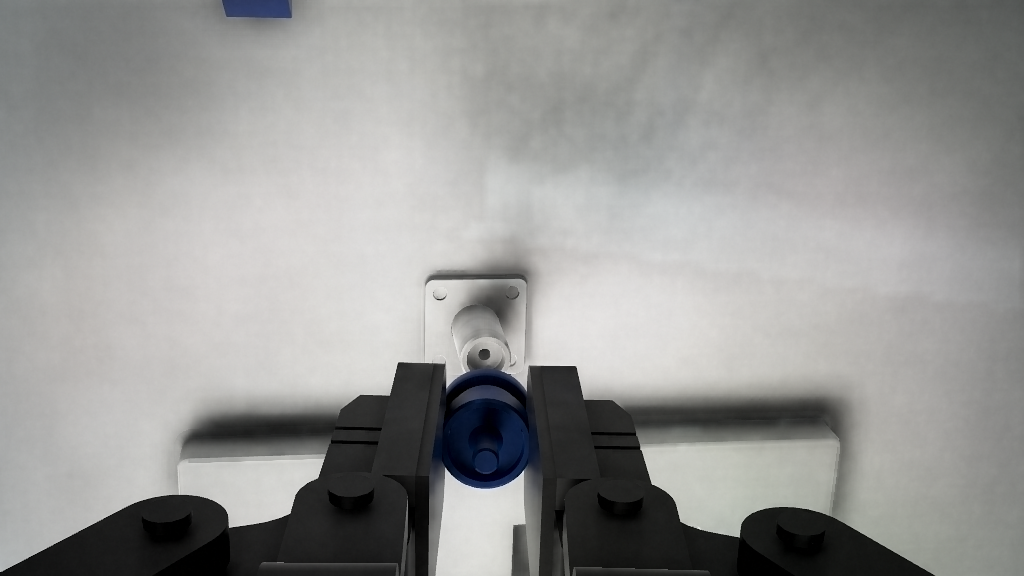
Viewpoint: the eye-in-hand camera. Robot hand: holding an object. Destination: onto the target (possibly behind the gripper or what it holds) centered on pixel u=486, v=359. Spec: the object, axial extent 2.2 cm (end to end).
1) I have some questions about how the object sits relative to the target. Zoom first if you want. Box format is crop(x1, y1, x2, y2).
crop(350, 250, 640, 540)
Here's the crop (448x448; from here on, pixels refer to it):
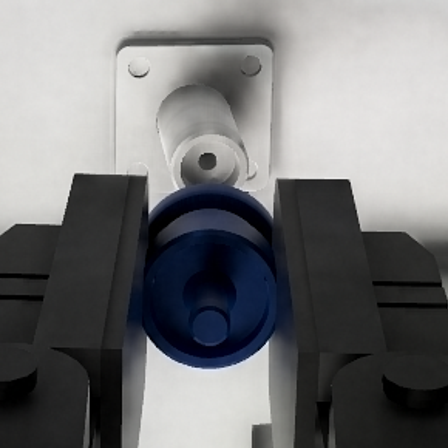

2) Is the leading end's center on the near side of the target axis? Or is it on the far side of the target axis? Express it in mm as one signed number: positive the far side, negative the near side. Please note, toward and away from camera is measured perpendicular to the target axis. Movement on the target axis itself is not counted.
2.6

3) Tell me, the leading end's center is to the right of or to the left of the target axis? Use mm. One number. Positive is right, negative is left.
-2.5

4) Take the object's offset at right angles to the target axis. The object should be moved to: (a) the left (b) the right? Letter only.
b

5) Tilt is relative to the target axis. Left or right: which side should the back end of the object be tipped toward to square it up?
Right

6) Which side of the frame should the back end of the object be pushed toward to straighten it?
Right

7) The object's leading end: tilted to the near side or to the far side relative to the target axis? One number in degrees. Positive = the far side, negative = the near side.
9

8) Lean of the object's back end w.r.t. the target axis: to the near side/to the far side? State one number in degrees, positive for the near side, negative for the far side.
9

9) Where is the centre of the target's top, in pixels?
[210, 169]

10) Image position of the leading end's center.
[209, 252]

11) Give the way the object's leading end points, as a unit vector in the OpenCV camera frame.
[-0.02, -0.19, 0.98]

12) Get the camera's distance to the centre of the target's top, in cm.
19.1 cm

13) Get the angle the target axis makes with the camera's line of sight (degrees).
23

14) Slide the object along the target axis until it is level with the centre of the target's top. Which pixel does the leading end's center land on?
[193, 198]
